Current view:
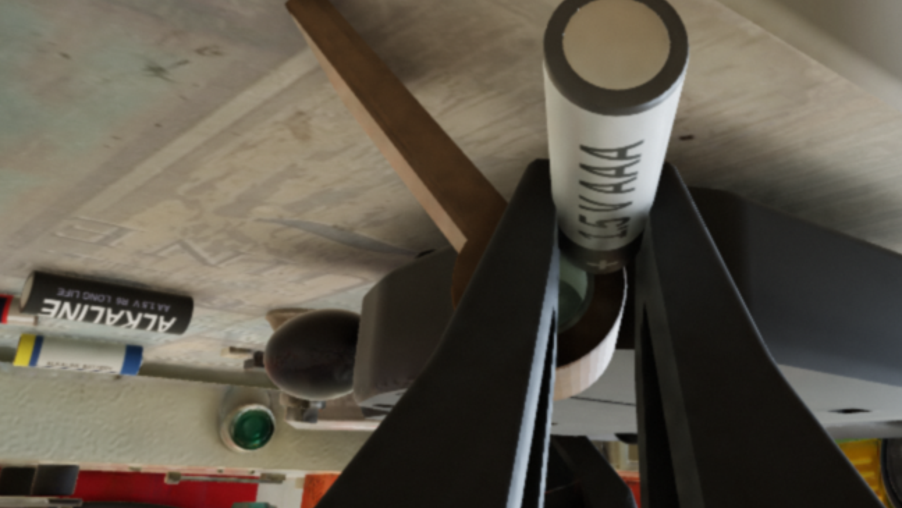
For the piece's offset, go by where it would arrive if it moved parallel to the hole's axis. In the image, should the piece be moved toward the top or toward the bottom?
Bottom
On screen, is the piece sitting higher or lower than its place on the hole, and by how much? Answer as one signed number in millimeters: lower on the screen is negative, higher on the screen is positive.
+4.1 mm
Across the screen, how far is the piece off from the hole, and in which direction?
7.1 mm to the right
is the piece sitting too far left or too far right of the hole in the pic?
too far right
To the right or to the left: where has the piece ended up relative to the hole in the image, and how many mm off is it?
To the right, 7.1 mm
